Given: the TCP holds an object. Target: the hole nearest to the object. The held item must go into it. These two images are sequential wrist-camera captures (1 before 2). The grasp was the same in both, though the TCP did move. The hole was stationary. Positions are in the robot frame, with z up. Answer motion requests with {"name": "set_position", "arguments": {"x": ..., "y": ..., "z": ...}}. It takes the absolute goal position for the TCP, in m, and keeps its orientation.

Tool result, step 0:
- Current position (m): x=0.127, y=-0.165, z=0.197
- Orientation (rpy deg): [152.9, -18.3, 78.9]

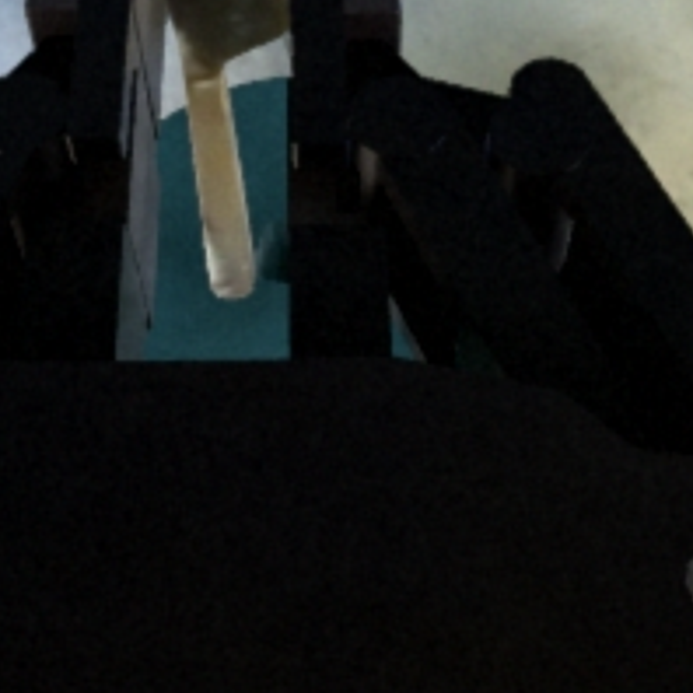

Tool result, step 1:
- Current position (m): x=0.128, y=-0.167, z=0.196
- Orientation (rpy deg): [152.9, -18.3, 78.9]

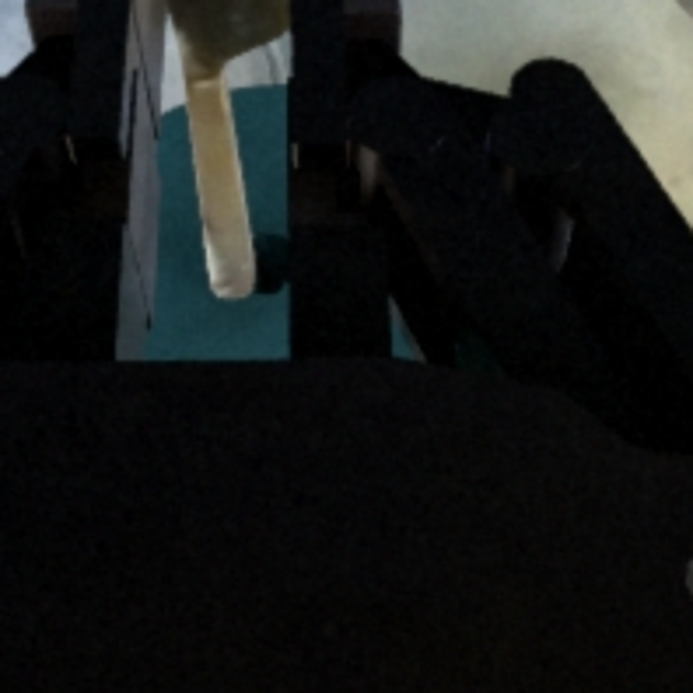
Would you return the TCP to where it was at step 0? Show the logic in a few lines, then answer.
Now at x=0.128, y=-0.167, z=0.196
Move by x=-0.001, y=0.002, z=0.001
x: 0.128 - 0.001 = 0.127
y: -0.167 + 0.002 = -0.165
z: 0.196 + 0.001 = 0.197
Answer: {"name": "set_position", "arguments": {"x": 0.127, "y": -0.165, "z": 0.197}}
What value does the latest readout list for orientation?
[152.9, -18.3, 78.9]
